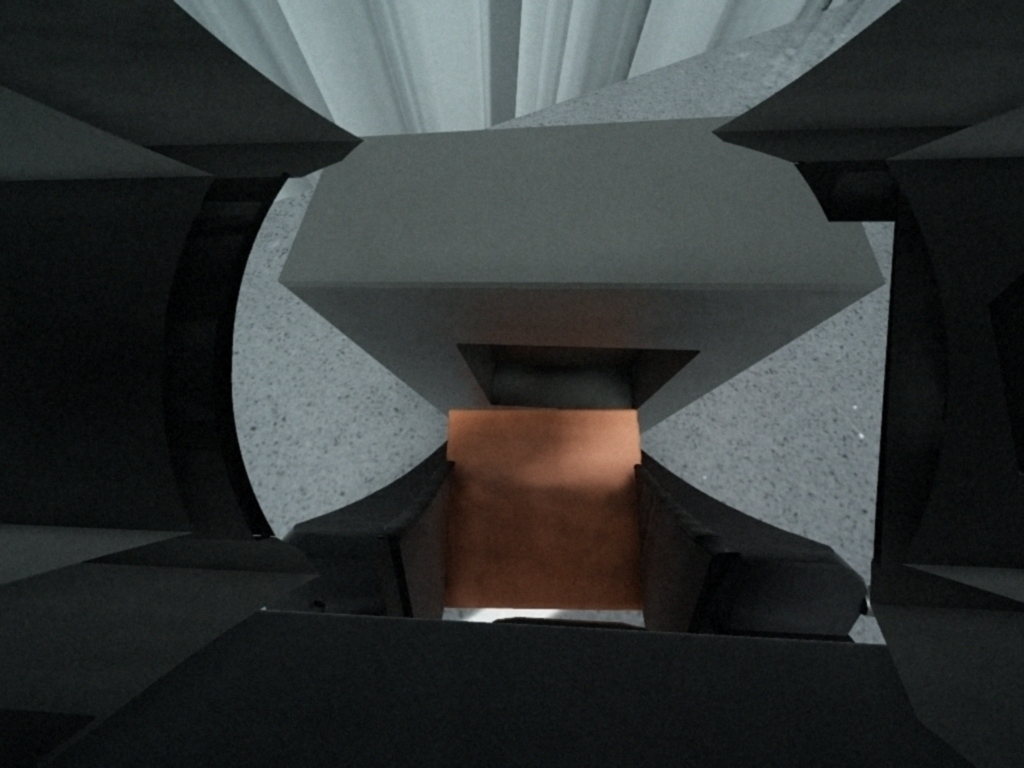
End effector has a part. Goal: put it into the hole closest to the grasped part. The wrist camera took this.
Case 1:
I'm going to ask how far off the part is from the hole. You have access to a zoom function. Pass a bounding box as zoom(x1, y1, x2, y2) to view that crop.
zoom(320, 230, 810, 720)
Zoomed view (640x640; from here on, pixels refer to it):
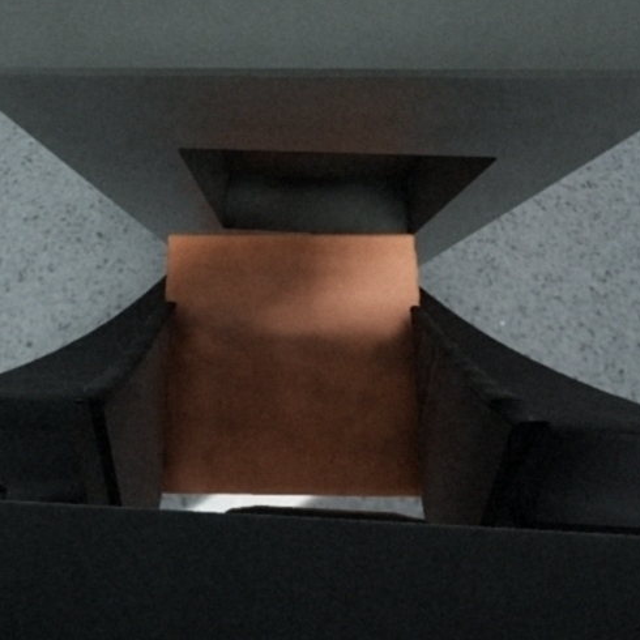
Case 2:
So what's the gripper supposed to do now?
Tilt the part's tail end 4 degrees left and 7 degrees towards the camera, pivoting on its leading end. Turn it 4 degrees counterclockwise, as seen from its tail end. Shift the part 10 mm right and 21 mm towards the camera. Then slide it straight in.
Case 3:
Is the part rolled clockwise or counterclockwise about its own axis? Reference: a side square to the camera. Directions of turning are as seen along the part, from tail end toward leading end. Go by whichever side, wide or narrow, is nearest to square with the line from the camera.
clockwise
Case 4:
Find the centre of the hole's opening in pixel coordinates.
(319, 203)
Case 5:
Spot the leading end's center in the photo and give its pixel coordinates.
(284, 246)
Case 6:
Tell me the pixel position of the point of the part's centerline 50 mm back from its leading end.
(286, 414)
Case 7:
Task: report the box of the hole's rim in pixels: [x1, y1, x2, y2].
[176, 147, 499, 238]
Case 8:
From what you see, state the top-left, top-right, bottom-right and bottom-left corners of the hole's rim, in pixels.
(176, 147), (499, 157), (409, 238), (223, 228)
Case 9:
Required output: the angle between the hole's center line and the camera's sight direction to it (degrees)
70 degrees
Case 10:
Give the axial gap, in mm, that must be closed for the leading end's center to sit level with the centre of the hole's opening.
8 mm
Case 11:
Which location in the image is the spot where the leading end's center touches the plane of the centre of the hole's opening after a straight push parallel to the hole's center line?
(285, 223)
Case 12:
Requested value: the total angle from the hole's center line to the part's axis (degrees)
8 degrees
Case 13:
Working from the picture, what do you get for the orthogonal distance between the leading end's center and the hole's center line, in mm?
24 mm
